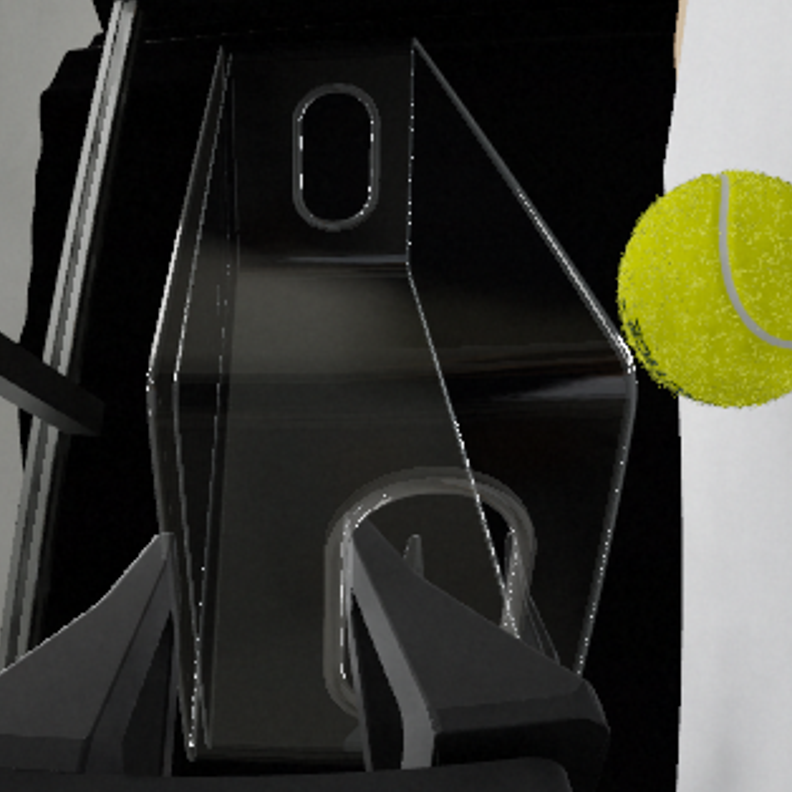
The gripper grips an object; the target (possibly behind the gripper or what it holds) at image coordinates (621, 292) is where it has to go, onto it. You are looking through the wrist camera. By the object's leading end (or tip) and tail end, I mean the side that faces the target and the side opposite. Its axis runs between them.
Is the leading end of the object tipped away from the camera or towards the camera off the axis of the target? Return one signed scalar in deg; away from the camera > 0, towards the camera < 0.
+15.7

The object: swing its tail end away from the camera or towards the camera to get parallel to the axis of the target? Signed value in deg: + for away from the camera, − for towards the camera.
+15.7

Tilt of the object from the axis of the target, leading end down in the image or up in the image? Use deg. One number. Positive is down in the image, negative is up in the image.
-0.5

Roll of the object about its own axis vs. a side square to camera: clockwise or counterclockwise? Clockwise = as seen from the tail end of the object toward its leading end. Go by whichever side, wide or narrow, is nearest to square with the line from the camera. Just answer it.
Clockwise
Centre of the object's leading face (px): [471, 294]
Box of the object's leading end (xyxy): [407, 33, 645, 778]
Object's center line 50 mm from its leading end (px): [291, 299]
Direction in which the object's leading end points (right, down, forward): [1.00, -0.02, 0.02]
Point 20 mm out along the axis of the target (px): [551, 295]
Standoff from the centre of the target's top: 42.2 mm
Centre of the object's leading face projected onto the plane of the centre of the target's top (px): [622, 289]
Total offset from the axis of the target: 4.3 mm
